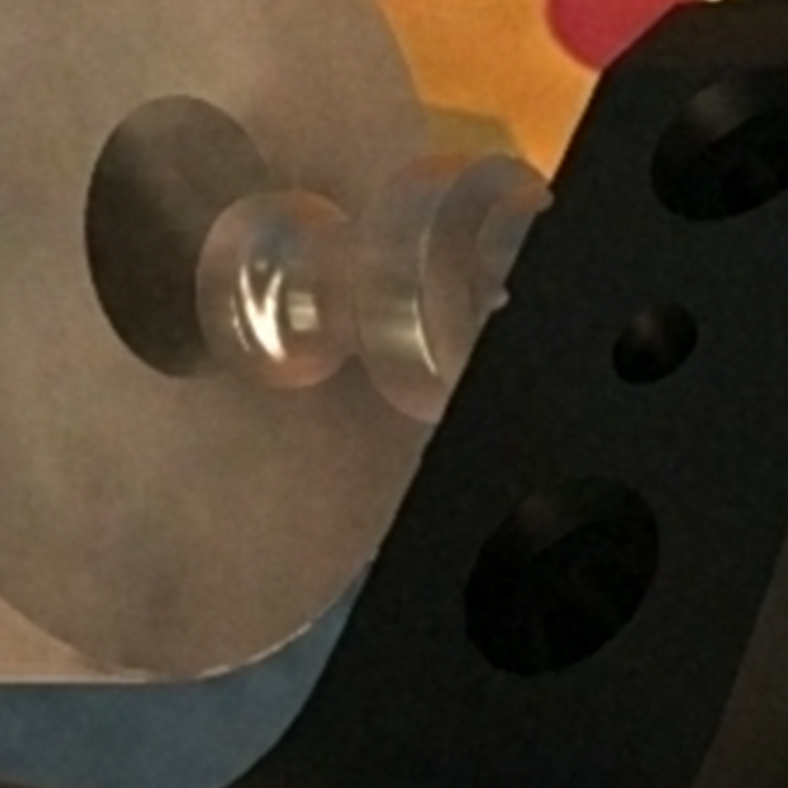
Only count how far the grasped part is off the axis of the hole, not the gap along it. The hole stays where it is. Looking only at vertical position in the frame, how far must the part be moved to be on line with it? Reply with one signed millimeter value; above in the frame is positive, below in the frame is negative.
+2.8 mm
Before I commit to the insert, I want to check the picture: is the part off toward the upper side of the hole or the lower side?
It's off toward the lower side in the picture.
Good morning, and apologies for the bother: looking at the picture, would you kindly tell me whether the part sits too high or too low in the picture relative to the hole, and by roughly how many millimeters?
Too low, by 2.8 mm
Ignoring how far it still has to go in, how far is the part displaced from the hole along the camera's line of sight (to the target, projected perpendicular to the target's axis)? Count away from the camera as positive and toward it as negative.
+2.8 mm
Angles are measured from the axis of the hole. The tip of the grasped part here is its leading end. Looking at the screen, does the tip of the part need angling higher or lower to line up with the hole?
Lower
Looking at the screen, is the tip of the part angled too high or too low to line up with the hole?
Too high
